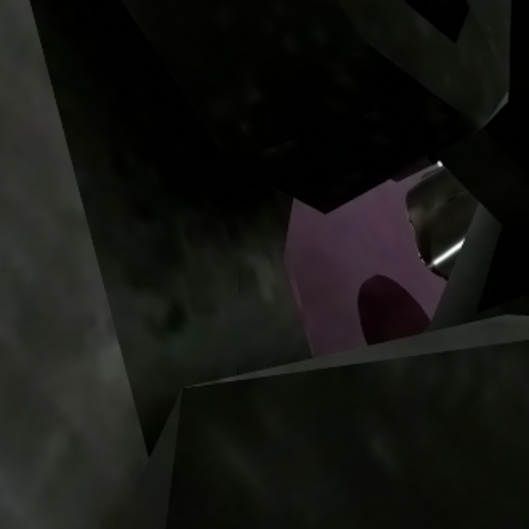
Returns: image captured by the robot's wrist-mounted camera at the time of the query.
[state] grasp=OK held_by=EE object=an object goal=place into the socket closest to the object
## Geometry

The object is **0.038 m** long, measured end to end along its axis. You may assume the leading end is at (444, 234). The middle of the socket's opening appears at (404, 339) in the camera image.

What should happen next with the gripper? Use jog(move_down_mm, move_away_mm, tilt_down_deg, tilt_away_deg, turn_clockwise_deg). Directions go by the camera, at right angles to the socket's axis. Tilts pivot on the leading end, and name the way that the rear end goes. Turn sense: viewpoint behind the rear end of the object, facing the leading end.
jog(7.8, -0.3, -5, 6, 0)
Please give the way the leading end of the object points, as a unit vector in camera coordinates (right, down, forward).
[-0.80, 0.46, 0.40]
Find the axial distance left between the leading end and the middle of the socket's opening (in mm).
10.7 mm
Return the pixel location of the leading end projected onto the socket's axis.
(478, 295)
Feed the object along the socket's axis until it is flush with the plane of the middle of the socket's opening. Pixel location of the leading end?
(371, 279)
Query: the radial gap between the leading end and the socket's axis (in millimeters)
7.8 mm
